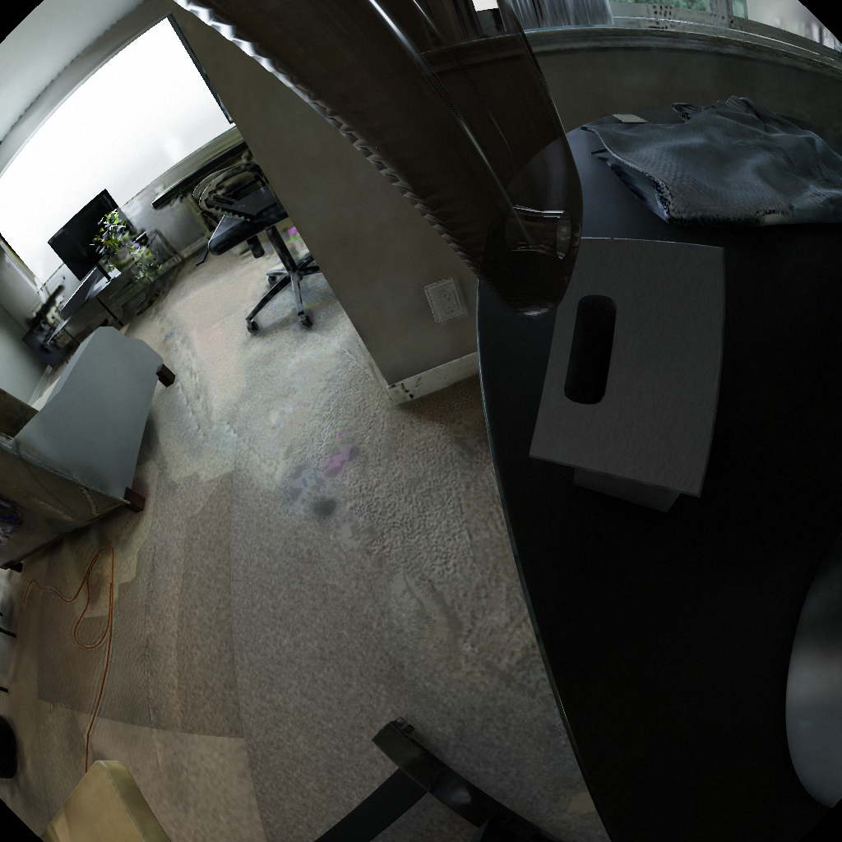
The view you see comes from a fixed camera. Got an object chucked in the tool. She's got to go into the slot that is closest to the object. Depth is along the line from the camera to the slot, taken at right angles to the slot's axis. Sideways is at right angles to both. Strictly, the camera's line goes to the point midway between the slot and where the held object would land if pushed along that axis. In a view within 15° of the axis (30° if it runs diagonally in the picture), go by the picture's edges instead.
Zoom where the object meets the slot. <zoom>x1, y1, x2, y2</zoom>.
<zoom>310, 0, 830, 520</zoom>
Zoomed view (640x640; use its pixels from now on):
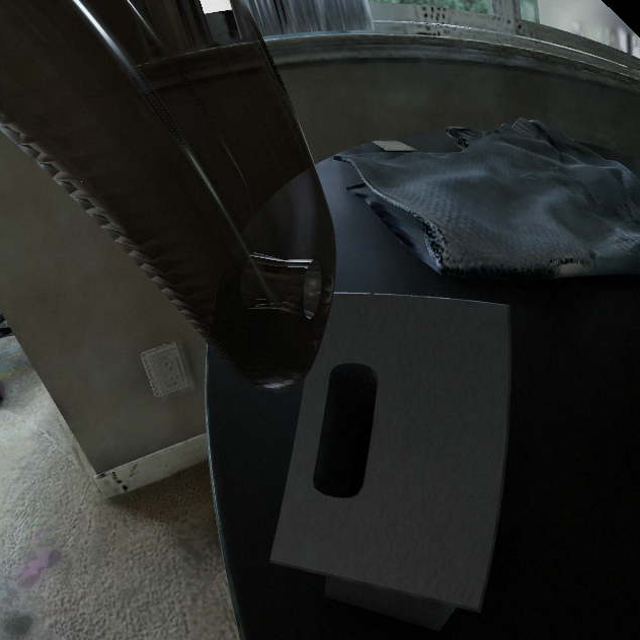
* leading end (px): (303, 328)
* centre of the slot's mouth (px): (346, 427)
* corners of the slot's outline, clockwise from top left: (331, 361), (379, 365), (359, 501), (309, 492)
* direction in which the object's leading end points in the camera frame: [0.50, 0.10, 0.86]
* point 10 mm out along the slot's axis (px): (335, 409)
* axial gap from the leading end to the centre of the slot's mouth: 31.8 mm
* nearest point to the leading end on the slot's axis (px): (297, 349)
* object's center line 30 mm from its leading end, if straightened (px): (177, 151)
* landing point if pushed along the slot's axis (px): (350, 412)

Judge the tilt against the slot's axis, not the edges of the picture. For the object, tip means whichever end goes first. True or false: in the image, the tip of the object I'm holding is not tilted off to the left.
False

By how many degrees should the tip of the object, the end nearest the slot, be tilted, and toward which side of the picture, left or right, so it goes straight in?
4° to the right

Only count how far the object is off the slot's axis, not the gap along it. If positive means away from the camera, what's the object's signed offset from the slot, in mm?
+2.1 mm

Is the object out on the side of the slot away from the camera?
Yes

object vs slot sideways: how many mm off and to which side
2.0 mm, right

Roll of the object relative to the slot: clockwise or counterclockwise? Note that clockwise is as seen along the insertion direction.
clockwise

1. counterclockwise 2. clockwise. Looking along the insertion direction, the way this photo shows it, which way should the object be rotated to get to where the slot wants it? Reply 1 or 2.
1

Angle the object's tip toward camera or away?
toward

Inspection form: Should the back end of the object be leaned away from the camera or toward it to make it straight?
The back end should be leaned 3° away from the camera.
